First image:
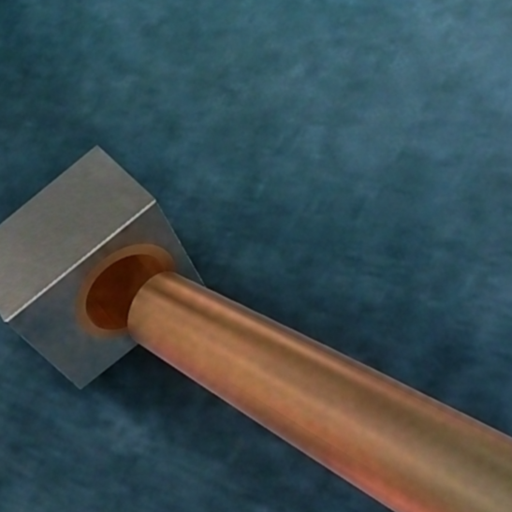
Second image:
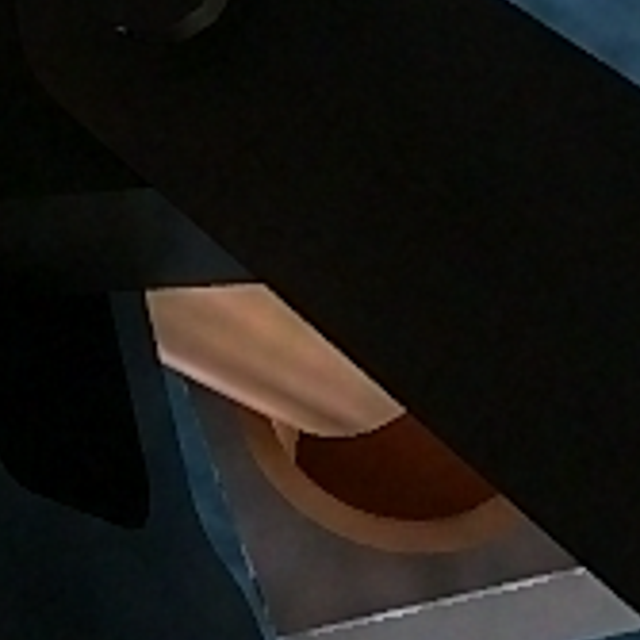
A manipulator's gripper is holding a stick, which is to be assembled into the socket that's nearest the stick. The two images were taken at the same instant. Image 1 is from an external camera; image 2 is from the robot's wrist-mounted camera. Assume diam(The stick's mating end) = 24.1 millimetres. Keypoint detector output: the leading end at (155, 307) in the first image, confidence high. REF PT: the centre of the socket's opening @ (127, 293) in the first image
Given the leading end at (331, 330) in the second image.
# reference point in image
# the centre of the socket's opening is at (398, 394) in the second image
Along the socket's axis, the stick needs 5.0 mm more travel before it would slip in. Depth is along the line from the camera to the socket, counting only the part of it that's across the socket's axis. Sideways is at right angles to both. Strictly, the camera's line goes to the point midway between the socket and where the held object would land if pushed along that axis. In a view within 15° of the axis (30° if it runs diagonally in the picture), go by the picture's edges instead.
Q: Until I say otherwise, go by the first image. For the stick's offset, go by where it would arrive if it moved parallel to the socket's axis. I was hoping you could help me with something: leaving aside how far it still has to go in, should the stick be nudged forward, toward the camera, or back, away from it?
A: forward
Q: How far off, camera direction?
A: 7 mm too far from the camera.
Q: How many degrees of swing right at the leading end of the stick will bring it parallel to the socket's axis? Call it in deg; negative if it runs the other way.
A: 16
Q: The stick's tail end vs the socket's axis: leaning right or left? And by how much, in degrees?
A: Right, 16 deg
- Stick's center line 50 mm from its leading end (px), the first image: (299, 389)
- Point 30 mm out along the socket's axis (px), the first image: (181, 359)
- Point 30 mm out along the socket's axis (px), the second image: (376, 304)
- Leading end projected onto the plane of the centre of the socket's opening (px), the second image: (335, 344)
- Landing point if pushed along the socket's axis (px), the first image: (146, 297)
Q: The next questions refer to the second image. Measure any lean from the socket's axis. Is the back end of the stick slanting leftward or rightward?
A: It slants leftward.
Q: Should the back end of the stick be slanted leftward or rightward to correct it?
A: It should be slanted rightward.
